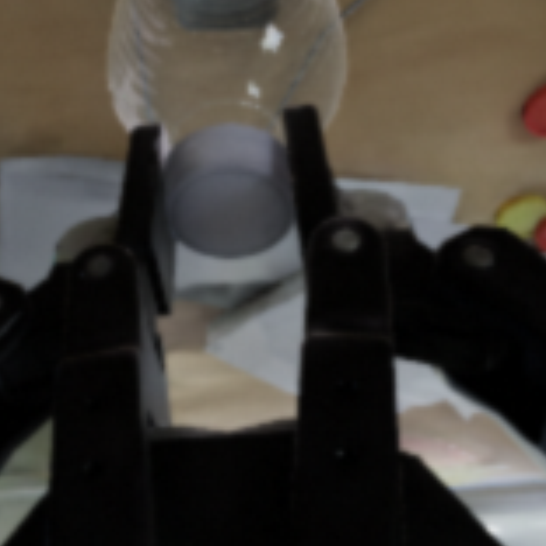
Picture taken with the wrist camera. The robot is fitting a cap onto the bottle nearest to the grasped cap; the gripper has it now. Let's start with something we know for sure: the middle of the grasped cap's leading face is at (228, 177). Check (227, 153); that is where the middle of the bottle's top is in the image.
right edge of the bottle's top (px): (290, 151)
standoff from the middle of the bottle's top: 10 mm
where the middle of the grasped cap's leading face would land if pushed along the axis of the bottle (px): (227, 148)
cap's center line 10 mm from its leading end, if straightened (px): (229, 208)
